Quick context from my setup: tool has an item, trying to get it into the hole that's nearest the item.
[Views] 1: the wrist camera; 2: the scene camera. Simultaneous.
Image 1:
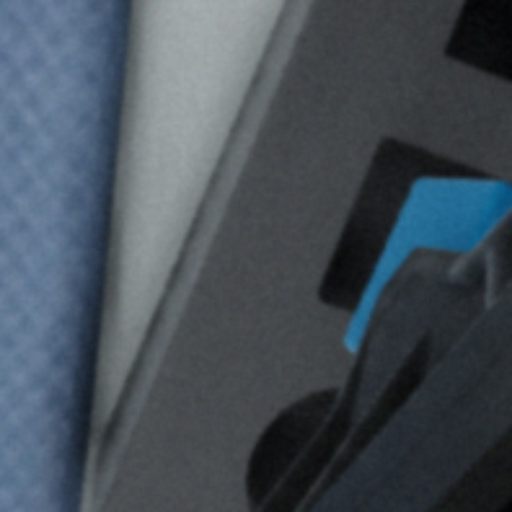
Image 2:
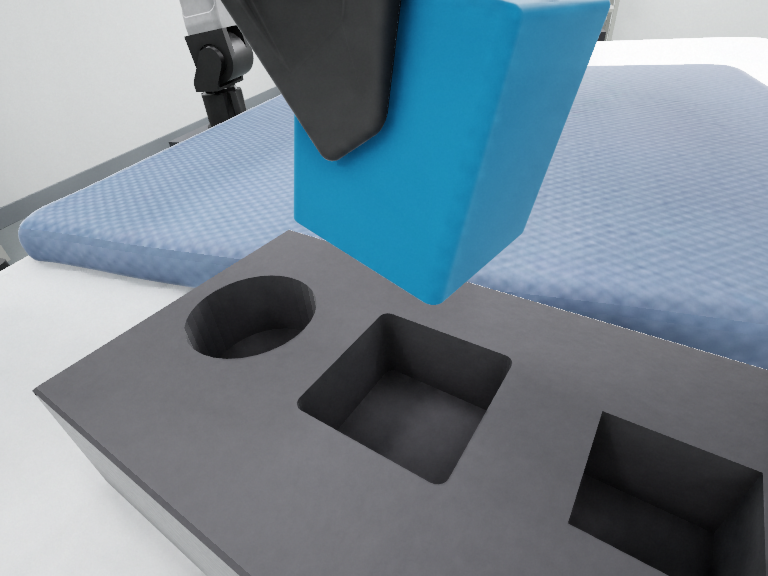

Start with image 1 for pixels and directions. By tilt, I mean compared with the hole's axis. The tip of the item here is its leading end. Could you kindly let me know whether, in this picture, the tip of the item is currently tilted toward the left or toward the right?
The tip is tilted toward the left.
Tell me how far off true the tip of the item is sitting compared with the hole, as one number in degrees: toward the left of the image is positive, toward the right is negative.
3°
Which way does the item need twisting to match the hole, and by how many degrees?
Counterclockwise, 6°
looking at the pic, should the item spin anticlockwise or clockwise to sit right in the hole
anticlockwise
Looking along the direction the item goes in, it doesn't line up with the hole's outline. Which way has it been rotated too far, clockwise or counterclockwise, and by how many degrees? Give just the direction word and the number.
clockwise 6
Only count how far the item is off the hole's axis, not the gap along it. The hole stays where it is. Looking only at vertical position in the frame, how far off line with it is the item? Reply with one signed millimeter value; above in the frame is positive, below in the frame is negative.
+1.8 mm
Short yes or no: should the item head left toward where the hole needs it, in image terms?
No
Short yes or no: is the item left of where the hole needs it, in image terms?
Yes
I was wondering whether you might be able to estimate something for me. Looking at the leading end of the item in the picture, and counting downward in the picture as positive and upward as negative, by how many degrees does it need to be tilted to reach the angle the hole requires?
-12°
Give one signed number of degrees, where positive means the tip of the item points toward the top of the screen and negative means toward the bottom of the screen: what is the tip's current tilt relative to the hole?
-12
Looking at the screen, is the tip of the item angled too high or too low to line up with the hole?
Too low
